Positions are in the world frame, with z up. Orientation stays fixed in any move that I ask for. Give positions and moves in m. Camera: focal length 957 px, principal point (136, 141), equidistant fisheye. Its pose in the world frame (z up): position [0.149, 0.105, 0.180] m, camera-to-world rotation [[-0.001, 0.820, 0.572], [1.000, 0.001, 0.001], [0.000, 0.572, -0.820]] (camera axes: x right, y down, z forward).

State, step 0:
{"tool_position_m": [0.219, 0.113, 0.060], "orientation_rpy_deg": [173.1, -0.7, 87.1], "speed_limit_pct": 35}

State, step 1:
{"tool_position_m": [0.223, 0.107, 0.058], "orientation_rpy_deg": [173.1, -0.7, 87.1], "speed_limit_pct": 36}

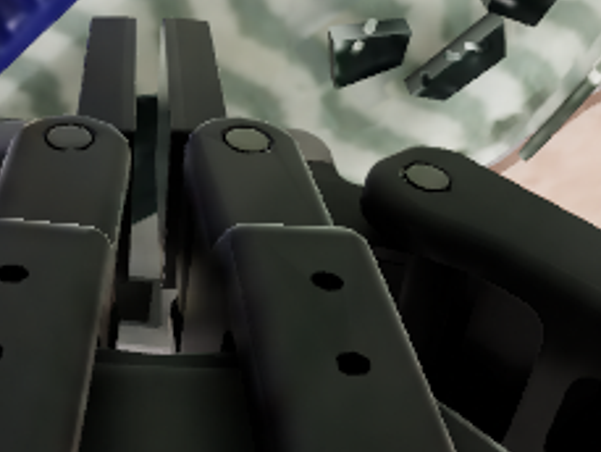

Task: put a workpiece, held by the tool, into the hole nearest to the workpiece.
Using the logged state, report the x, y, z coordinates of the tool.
[0.223, 0.107, 0.058]
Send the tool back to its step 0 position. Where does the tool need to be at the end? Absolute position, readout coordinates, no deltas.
[0.219, 0.113, 0.060]
